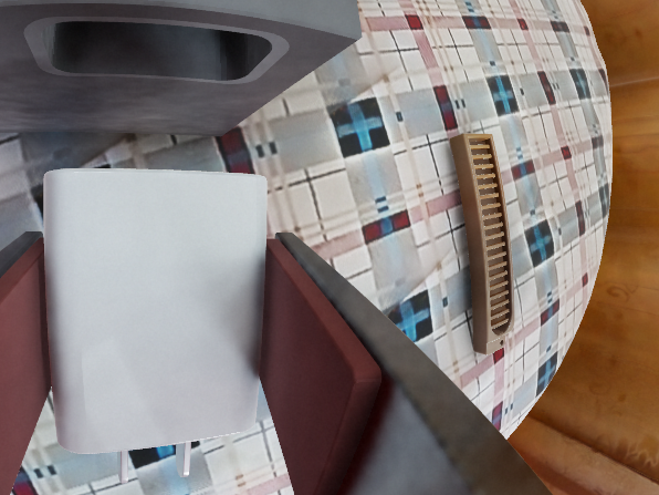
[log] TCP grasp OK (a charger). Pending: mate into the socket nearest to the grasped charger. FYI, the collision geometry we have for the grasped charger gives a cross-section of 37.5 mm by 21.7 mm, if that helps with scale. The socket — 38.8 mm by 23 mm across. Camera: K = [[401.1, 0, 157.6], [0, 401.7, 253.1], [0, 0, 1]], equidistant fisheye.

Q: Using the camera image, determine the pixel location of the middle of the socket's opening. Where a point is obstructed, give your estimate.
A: (155, 53)
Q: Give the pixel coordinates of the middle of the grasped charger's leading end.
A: (153, 175)
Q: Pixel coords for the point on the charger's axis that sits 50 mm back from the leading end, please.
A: (153, 436)
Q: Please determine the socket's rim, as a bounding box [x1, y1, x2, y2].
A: [36, 22, 283, 82]
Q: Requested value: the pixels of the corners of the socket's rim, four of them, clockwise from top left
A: (36, 22), (283, 39), (239, 82), (54, 73)
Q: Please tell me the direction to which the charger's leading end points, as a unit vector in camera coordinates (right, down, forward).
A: [0.00, -1.00, -0.09]
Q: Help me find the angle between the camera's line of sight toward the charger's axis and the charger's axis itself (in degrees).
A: 84°
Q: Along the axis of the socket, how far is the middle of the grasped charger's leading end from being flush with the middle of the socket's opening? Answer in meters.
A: 0.0221 m
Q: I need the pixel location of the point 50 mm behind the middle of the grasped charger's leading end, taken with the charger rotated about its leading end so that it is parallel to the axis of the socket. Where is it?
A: (149, 437)
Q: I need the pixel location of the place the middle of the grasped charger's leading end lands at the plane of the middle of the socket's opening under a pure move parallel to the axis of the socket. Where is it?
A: (155, 58)
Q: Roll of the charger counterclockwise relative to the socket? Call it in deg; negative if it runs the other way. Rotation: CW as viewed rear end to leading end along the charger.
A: -7
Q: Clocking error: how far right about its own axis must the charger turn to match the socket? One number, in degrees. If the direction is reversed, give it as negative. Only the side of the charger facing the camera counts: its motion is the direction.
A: -7
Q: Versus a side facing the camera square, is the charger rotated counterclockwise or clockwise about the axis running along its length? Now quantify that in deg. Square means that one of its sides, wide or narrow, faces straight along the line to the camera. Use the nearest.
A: clockwise, 14°
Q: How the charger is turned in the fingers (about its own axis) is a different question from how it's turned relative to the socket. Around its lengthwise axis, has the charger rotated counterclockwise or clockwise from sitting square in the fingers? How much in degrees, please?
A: clockwise, 16°
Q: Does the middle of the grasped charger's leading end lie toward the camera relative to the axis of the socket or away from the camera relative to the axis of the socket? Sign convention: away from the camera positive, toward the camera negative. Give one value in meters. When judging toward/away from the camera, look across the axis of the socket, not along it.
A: +0.0025
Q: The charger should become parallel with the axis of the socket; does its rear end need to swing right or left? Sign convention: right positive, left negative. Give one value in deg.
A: -1
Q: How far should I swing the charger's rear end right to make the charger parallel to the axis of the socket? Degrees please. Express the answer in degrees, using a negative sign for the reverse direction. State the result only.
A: -1
